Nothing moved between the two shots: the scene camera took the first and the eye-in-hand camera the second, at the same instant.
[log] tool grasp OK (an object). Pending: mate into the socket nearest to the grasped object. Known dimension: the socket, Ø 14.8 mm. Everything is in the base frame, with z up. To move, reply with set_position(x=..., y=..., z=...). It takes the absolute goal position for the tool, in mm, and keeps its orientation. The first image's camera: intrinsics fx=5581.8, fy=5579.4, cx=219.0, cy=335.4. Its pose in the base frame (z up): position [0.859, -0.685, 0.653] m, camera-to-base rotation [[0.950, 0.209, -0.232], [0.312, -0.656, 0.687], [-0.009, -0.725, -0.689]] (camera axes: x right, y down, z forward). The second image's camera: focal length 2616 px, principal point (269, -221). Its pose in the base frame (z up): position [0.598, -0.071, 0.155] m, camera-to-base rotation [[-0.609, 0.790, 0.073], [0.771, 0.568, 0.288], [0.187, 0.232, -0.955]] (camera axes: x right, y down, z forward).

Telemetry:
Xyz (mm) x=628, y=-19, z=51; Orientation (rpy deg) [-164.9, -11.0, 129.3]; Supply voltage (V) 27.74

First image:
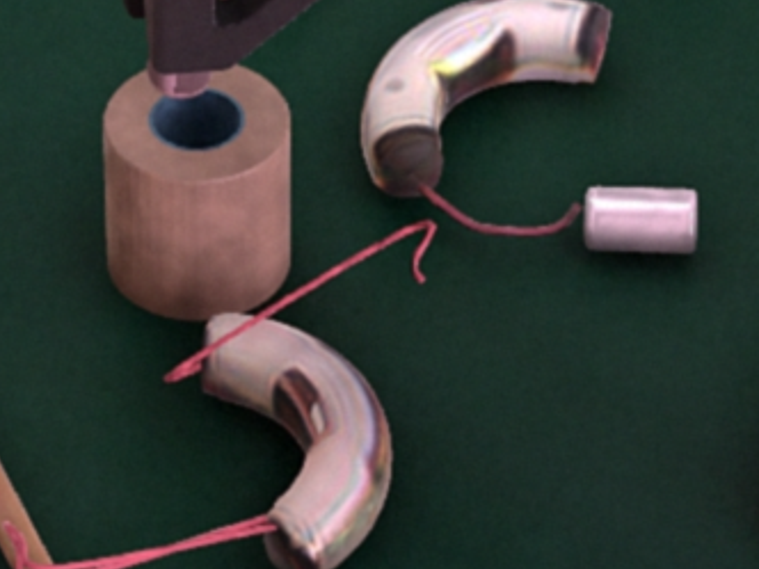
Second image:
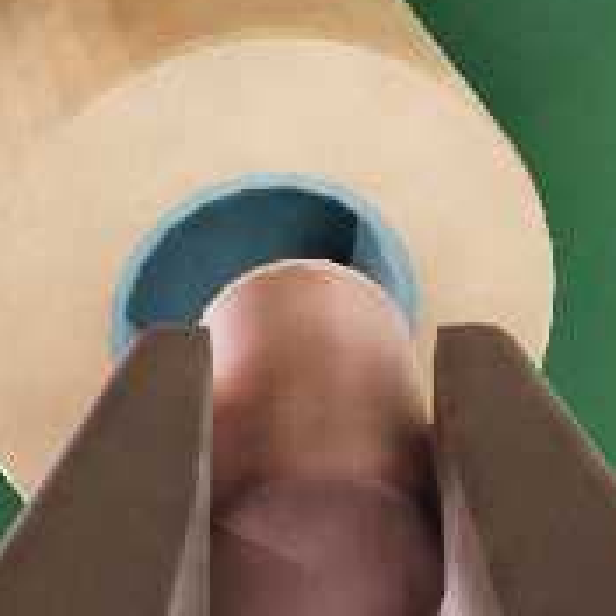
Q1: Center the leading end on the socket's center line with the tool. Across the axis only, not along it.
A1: set_position(x=630, y=-17, z=51)
